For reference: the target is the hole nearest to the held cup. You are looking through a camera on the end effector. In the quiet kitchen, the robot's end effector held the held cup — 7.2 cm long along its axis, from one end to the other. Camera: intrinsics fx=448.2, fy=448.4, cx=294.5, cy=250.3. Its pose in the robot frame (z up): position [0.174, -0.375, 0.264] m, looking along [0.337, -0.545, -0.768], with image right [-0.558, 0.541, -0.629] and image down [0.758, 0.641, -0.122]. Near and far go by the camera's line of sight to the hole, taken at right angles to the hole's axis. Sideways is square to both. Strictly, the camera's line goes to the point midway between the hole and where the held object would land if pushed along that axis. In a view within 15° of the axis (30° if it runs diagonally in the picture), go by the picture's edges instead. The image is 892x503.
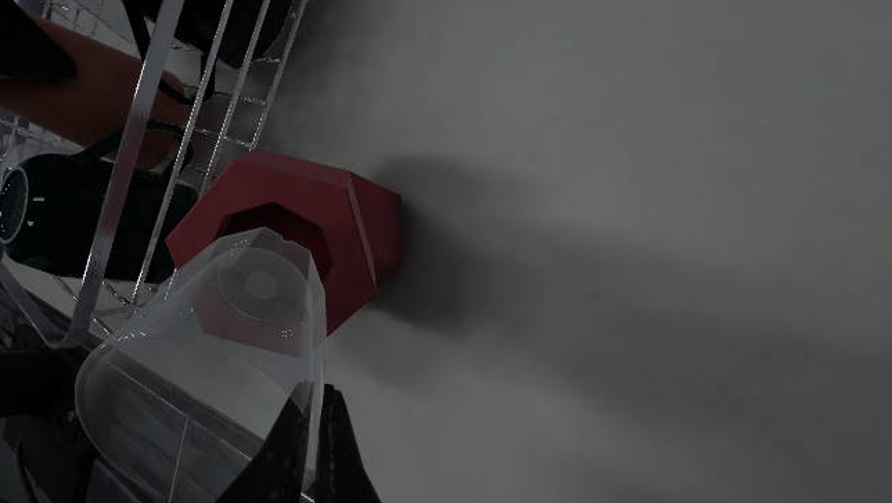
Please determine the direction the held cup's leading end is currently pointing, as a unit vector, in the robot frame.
[-0.17, -0.68, -0.72]
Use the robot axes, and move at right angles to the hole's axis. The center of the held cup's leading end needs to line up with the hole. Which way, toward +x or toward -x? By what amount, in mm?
-x, 0.1 mm
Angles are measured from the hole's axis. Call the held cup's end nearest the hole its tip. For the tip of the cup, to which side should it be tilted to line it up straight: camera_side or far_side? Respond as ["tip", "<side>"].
["tip", "far_side"]
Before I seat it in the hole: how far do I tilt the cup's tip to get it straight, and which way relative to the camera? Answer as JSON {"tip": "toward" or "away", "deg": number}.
{"tip": "away", "deg": 10}
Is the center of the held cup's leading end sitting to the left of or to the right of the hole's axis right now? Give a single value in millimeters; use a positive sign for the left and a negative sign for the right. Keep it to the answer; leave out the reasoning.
-0.5
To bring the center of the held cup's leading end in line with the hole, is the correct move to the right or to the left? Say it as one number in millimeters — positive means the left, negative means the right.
0.5
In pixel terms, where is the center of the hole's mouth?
(269,267)
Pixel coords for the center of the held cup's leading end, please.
(263,281)
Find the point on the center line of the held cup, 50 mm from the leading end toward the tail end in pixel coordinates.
(221,373)
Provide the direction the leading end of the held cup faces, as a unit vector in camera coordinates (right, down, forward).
[0.18, -0.47, 0.86]
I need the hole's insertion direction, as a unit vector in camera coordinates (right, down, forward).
[0.13, -0.32, 0.94]
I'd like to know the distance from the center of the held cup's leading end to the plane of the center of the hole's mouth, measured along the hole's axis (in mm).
15.0 mm
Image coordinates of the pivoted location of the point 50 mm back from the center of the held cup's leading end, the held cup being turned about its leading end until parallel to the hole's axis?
(228,350)
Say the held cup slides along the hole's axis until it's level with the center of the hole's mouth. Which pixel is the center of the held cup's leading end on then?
(270,268)
